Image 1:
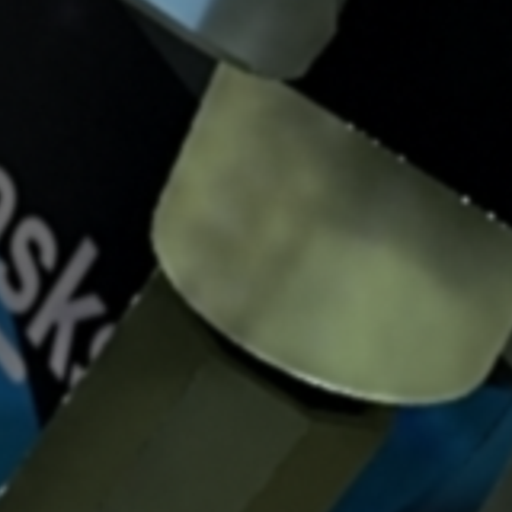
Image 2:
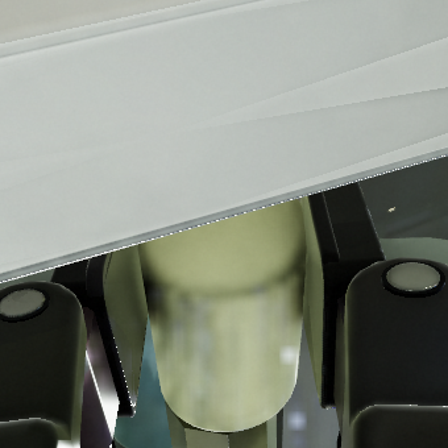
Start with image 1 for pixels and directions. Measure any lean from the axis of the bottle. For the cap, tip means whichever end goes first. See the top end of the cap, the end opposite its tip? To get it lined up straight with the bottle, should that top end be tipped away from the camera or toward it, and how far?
Away from the camera, 4 degrees.
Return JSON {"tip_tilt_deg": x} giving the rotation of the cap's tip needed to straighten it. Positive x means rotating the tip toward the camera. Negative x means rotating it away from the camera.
{"tip_tilt_deg": 4}
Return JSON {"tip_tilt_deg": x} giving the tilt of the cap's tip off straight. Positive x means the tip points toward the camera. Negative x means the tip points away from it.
{"tip_tilt_deg": -4}
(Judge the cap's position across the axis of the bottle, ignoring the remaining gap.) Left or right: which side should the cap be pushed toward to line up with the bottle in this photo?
left
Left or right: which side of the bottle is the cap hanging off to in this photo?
right
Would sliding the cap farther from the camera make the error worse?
No
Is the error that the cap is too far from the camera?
No
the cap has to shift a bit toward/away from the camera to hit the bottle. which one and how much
away, 1.5 mm
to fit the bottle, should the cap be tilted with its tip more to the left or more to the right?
left
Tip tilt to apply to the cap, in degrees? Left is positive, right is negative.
+10°
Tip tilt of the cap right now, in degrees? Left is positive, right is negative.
-10°
